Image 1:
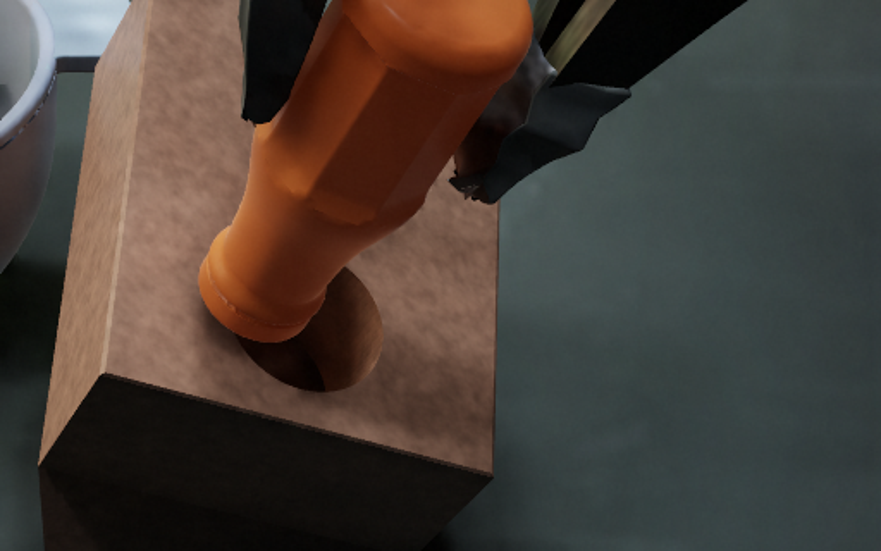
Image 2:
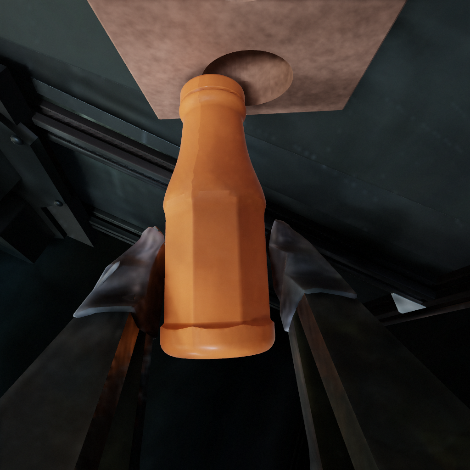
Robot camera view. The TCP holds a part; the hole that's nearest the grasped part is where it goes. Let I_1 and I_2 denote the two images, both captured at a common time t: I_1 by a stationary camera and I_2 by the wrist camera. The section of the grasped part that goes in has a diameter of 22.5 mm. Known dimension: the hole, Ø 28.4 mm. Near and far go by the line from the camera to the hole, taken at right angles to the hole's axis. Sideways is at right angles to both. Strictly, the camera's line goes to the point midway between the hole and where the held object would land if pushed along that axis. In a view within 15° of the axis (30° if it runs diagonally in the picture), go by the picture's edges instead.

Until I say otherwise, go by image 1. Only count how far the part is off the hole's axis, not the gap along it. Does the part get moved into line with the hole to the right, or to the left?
right
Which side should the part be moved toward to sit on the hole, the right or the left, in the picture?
right
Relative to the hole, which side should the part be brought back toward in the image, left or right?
Right
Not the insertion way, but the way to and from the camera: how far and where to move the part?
6 mm farther from the camera
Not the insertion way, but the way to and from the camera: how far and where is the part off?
6 mm too close to the camera
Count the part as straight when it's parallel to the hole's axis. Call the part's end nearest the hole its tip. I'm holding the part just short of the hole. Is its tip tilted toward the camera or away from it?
Toward the camera.
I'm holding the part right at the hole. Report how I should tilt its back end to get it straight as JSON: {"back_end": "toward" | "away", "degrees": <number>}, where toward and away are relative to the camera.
{"back_end": "toward", "degrees": 7}
